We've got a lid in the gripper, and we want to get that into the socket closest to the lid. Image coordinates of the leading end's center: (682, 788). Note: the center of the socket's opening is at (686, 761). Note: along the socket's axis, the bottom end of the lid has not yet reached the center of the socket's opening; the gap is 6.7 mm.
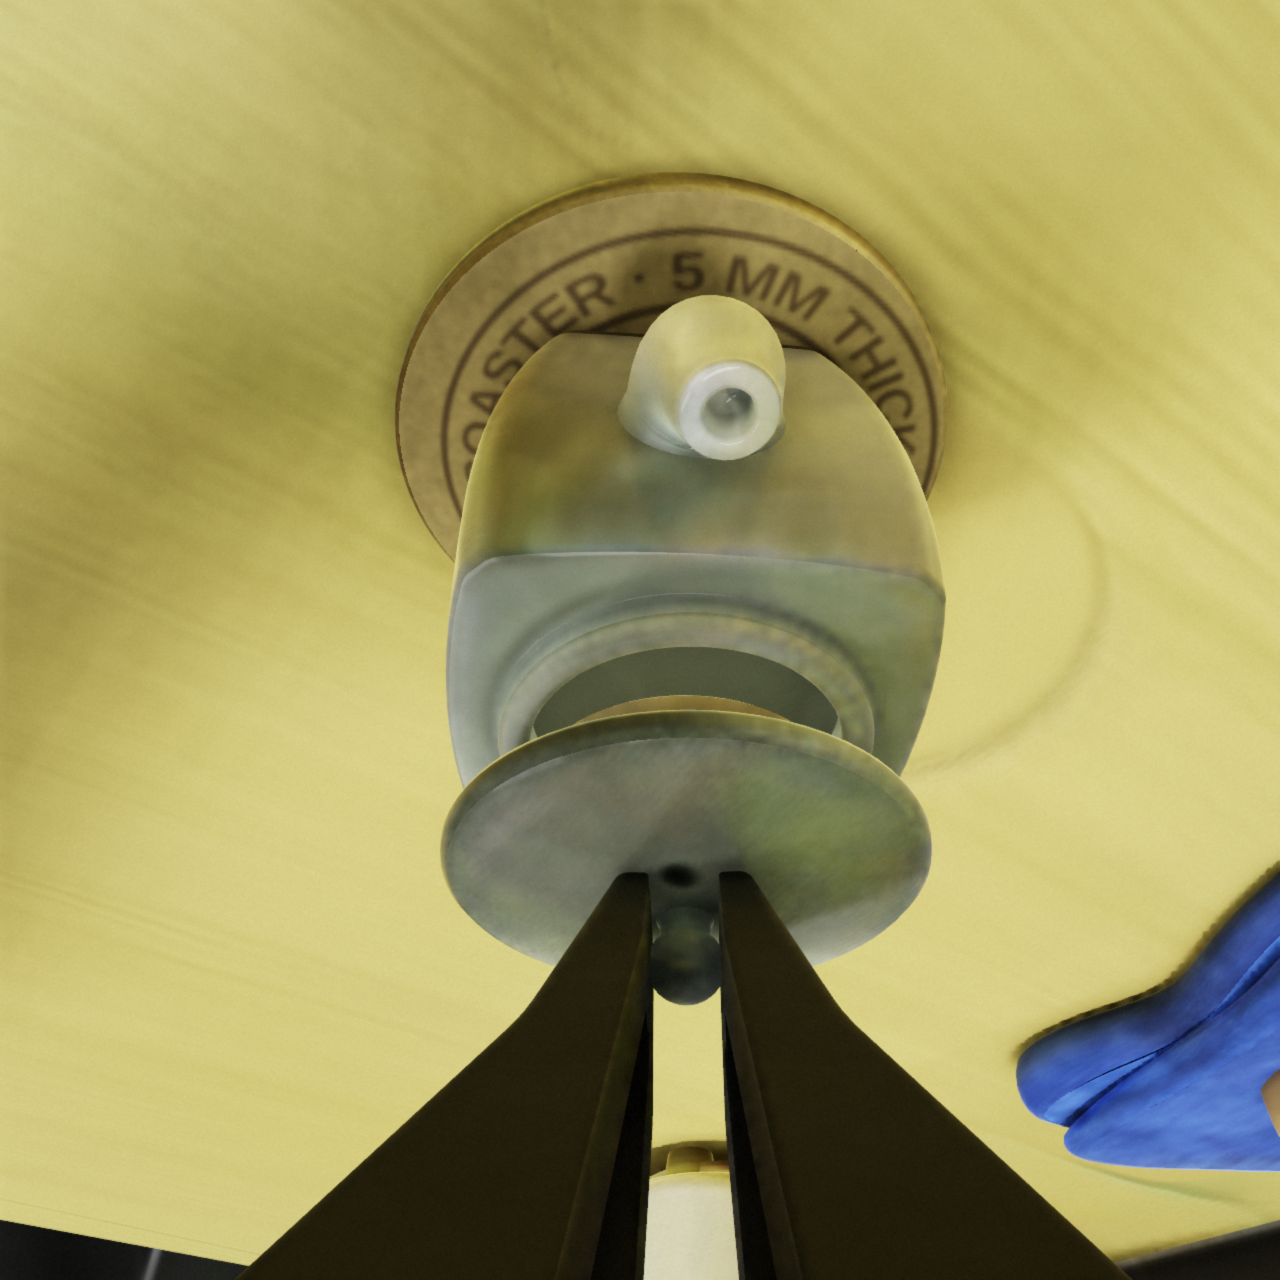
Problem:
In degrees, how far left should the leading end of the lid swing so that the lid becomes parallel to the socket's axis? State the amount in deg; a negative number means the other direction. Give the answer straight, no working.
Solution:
0
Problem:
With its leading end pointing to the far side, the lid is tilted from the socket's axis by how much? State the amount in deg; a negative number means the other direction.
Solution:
-2
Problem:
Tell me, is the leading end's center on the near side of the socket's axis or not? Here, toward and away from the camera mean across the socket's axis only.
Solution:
yes
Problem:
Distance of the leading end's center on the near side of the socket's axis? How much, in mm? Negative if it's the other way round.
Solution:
+3.2
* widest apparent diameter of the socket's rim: 320 px
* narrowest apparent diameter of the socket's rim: 199 px
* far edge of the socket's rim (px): (689, 851)
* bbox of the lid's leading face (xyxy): [532, 691, 833, 867]
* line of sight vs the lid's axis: 55 degrees
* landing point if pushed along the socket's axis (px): (681, 745)
